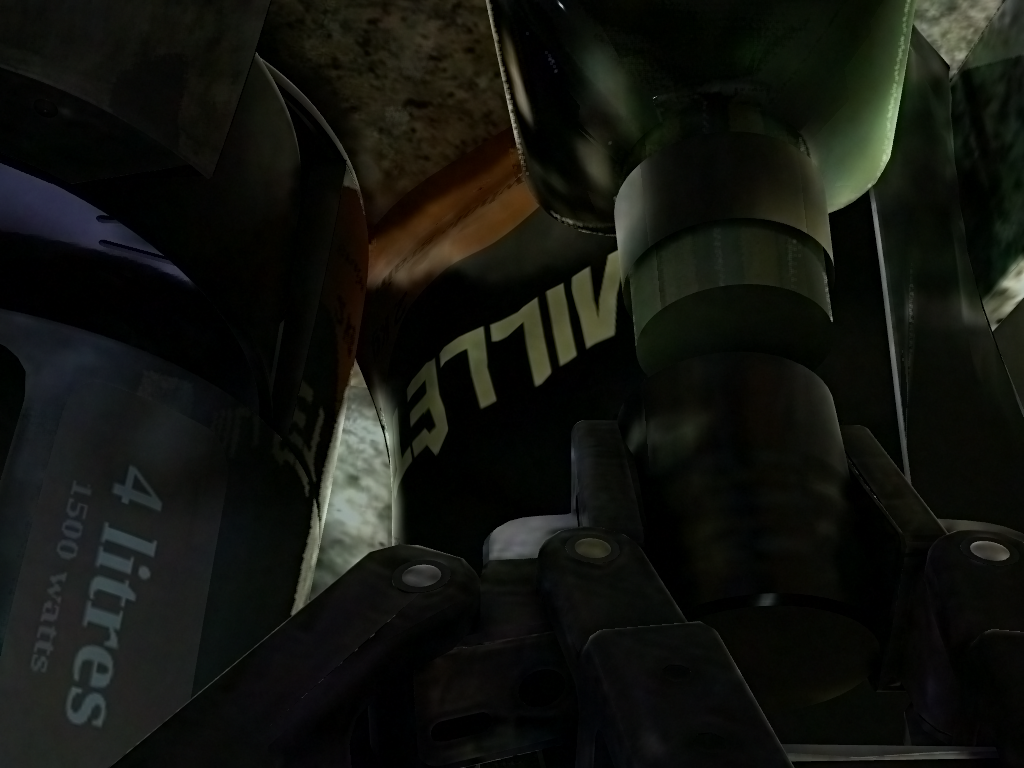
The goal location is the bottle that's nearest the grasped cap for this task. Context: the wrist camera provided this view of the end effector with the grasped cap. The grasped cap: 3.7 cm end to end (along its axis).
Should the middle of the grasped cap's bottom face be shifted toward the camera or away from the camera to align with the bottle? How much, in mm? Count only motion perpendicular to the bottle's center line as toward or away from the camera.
Toward, 8.1 mm
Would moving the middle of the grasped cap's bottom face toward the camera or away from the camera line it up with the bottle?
Toward
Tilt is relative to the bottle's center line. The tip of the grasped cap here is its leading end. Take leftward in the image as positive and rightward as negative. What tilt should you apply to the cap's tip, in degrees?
-1.9°
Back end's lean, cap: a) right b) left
a
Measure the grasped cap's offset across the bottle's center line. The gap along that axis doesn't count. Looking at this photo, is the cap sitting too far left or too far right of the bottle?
It's sitting too far left.
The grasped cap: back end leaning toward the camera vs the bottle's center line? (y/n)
Yes
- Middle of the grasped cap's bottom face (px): [724, 423]
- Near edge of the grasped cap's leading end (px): [715, 353]
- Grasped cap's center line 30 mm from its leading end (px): [750, 610]
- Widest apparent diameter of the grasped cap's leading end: 219 px
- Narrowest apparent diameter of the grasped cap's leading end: 132 px
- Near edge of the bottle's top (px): [728, 284]
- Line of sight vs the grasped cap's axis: 52.4 degrees
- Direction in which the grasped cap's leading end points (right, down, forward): [0.01, -0.76, 0.65]
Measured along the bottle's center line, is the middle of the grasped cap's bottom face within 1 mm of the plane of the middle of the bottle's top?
No
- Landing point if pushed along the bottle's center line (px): [720, 380]
